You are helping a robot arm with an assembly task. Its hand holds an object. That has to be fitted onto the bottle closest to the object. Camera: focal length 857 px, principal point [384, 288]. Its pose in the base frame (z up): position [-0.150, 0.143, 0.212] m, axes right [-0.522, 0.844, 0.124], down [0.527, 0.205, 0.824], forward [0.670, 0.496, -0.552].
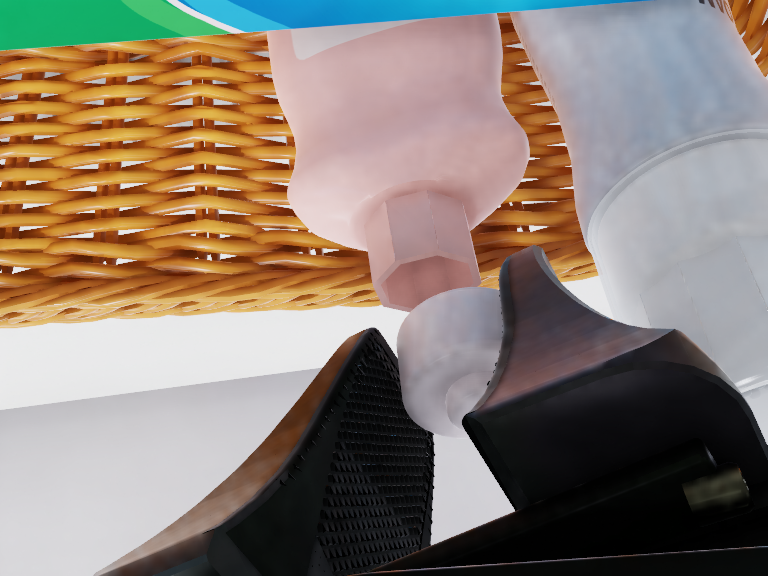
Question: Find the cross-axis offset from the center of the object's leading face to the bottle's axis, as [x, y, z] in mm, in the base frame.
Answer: [-1.3, -7.8, 0.0]
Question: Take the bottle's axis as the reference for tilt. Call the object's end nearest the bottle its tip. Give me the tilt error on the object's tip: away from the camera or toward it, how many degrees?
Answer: Away from the camera, 13°
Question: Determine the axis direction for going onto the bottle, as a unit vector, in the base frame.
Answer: [0.00, 0.00, -1.00]
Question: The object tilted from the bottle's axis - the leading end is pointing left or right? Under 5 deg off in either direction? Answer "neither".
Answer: neither
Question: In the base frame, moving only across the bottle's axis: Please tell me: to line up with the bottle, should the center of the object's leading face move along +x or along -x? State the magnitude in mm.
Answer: 1.3 mm -x
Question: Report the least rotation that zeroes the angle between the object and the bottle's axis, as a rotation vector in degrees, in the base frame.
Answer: [-9, 9, 0]
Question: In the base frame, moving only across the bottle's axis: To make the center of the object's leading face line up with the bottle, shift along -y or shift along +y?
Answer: -y
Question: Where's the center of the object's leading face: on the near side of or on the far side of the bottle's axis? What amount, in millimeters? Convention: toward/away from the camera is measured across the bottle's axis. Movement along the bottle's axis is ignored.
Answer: 6.1 mm to the far side
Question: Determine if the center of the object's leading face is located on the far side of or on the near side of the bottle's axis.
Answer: far side
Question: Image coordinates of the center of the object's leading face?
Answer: [465, 334]
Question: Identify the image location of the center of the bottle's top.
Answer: [427, 283]
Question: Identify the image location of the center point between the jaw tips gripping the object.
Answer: [467, 340]
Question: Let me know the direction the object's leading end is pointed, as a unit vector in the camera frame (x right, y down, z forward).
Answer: [-0.07, -0.69, 0.72]
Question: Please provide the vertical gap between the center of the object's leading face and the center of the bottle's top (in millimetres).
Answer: 8.3
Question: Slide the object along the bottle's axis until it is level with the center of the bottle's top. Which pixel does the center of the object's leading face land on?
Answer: [457, 296]
